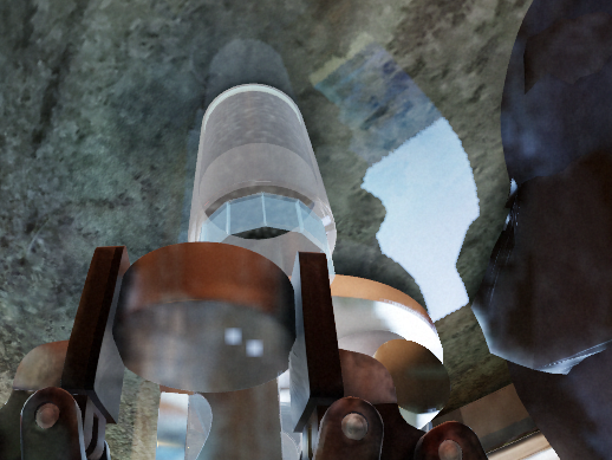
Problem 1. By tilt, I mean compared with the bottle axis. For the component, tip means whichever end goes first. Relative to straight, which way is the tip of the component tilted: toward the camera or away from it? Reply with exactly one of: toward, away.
toward
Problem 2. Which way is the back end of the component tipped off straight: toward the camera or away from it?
The back end is tipped away from the camera.
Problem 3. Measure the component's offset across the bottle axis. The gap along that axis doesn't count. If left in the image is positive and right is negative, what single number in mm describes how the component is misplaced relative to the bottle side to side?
+14.8 mm
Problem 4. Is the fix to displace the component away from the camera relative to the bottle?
Yes
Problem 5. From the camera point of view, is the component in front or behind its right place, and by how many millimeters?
In front, 1.6 mm
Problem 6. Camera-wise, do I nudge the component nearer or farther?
farther
